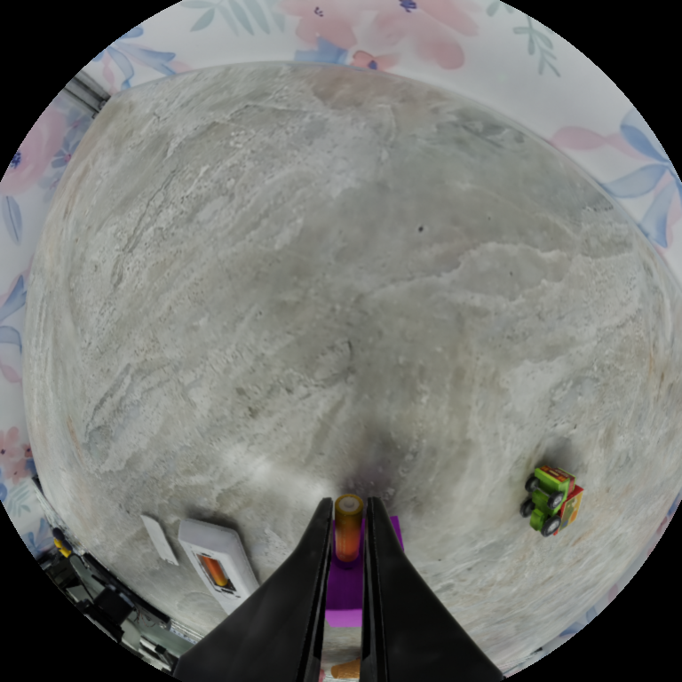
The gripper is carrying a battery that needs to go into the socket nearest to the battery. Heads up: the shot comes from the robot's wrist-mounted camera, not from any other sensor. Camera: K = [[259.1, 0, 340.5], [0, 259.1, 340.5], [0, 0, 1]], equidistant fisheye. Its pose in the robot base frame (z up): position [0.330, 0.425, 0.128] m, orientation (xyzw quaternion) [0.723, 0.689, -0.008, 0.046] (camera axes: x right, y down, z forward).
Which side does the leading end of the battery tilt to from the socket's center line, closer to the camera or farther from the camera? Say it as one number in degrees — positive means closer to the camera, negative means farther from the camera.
-1

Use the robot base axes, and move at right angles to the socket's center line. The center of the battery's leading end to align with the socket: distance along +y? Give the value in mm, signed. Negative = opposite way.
-0.2

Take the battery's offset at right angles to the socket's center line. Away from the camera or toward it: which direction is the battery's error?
Away from the camera.

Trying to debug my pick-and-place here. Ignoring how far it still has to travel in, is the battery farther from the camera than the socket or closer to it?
Farther

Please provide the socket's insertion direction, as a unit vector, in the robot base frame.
[0.97, 0.00, -0.22]

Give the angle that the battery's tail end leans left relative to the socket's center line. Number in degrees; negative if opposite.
-4

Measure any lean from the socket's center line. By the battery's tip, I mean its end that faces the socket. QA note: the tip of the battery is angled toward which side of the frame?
Left

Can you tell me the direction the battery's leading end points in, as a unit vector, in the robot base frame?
[0.97, -0.07, -0.24]
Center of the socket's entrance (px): (346, 558)
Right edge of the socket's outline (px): (360, 556)
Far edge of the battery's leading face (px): (346, 544)
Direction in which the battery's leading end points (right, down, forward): [0.00, 0.96, 0.29]
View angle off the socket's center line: 26°
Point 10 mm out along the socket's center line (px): (345, 549)
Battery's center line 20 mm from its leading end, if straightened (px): (344, 533)
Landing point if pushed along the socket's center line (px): (347, 555)
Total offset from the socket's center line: 2.0 mm
